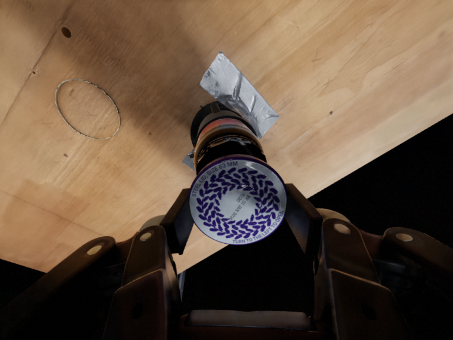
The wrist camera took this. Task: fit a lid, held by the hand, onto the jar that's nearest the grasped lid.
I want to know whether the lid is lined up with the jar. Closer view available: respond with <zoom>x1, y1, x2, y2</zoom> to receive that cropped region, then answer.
<zoom>170, 110, 310, 250</zoom>
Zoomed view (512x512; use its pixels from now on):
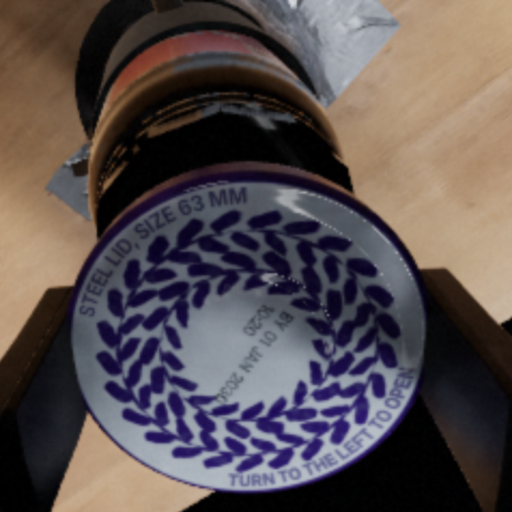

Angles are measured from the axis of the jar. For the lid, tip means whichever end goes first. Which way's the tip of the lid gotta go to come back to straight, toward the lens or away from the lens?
Toward

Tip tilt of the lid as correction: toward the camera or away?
As correction, the tip should be tilted 11° toward the camera.

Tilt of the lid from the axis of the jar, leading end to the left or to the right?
Right

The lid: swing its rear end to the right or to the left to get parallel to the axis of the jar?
Right

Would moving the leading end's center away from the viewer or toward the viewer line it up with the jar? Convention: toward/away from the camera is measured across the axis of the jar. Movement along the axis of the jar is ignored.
Toward

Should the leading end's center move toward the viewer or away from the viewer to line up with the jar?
Toward

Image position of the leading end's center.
(244, 324)

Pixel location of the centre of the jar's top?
(230, 242)

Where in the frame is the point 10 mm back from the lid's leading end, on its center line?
(247, 353)

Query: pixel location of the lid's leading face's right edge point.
(412, 291)

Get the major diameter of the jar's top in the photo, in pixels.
267 px

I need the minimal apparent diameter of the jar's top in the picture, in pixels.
228 px

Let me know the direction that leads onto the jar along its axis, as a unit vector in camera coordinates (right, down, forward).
[-0.08, -0.47, 0.88]

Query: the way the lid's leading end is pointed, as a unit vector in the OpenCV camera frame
[0.02, -0.32, 0.95]

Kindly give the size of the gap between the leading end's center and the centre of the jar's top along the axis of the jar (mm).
18.6 mm
